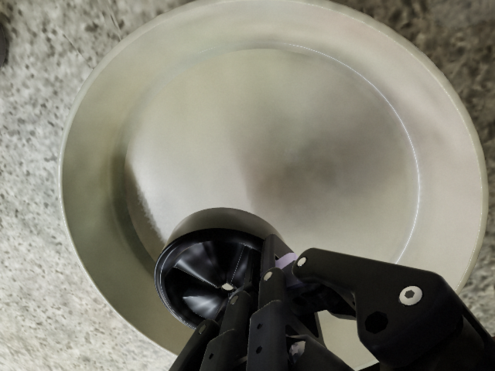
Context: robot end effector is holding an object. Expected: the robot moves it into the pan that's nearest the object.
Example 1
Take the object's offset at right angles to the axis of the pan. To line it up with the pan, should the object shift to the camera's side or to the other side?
the camera's side

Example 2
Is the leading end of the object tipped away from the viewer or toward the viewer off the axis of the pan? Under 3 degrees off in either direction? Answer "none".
none
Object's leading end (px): (228, 260)
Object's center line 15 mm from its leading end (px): (225, 274)
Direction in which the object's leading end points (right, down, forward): [0.07, -0.39, 0.92]
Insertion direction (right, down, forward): [0.14, -0.35, 0.93]
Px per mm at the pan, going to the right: 1.5
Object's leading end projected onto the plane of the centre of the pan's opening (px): (229, 257)
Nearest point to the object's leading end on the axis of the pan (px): (250, 239)
